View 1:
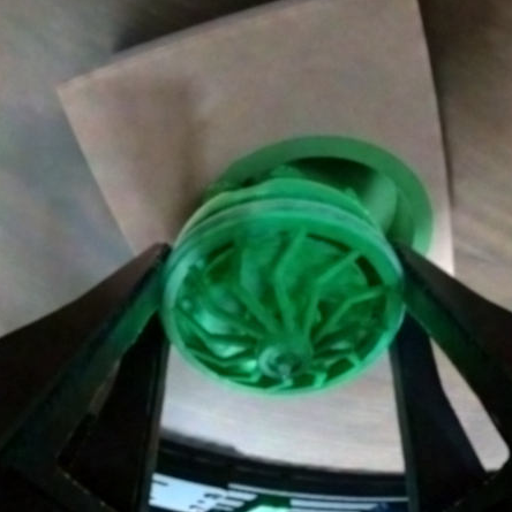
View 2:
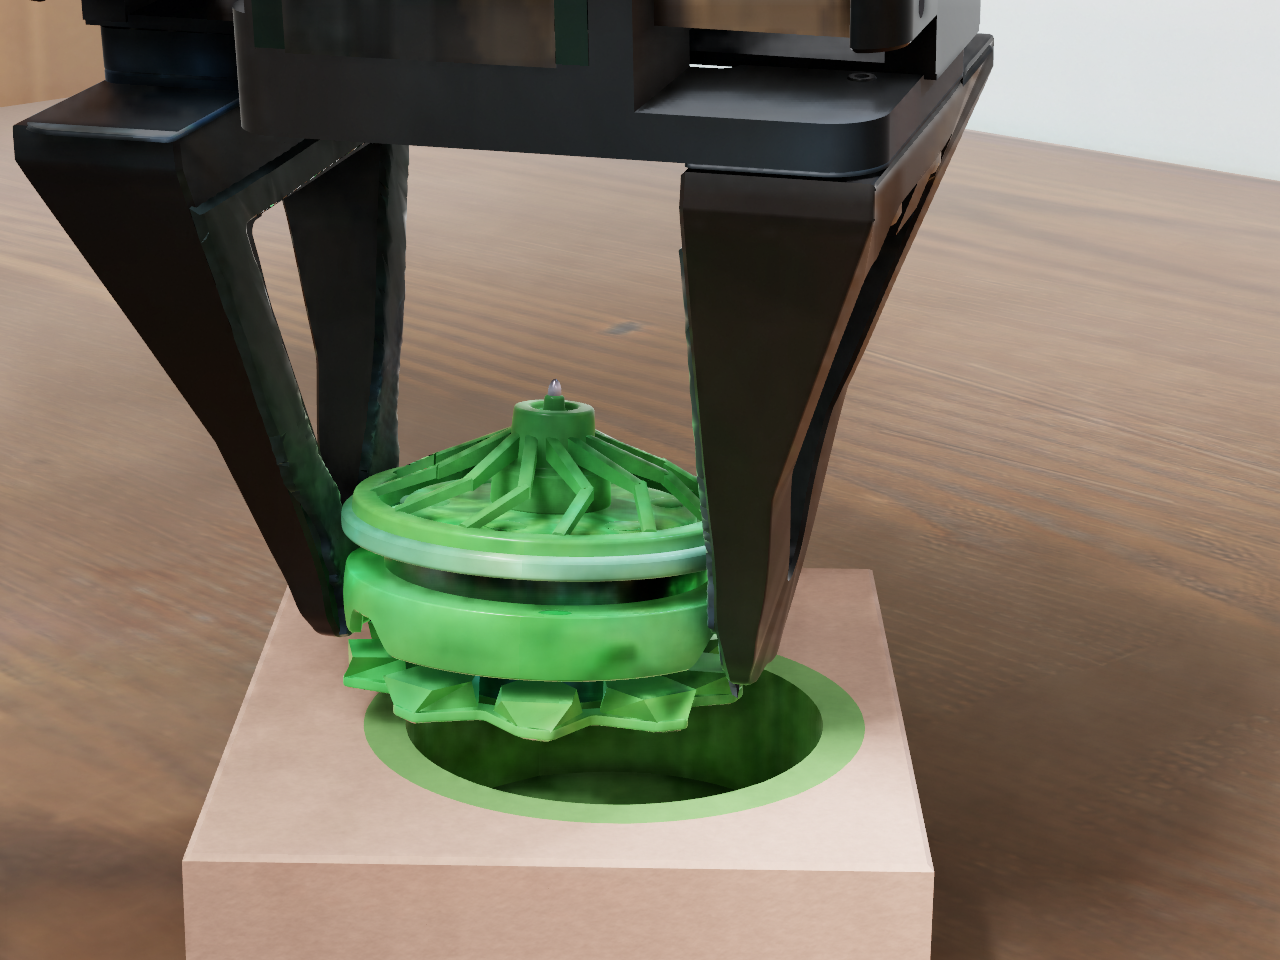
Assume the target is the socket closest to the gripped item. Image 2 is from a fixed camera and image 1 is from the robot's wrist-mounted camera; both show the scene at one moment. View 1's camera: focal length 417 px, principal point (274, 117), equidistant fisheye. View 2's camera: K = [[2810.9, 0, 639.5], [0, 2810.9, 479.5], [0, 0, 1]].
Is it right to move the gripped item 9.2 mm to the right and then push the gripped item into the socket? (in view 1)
Not yet. Tilt the gripped item's tail end 6° away from the viewer, pivoting on its leading end. Then make that move, and slide it straight in.
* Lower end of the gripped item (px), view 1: (279, 259)
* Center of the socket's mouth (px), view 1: (315, 247)
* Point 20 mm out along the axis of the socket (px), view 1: (323, 302)
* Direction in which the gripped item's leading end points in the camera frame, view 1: [-0.01, -0.23, 0.97]
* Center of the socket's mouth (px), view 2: (613, 718)
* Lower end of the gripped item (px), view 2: (543, 683)
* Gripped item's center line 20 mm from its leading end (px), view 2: (549, 527)
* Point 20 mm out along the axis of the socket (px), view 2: (615, 566)
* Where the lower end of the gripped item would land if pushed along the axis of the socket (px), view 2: (543, 710)
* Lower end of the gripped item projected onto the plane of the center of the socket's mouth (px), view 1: (279, 250)
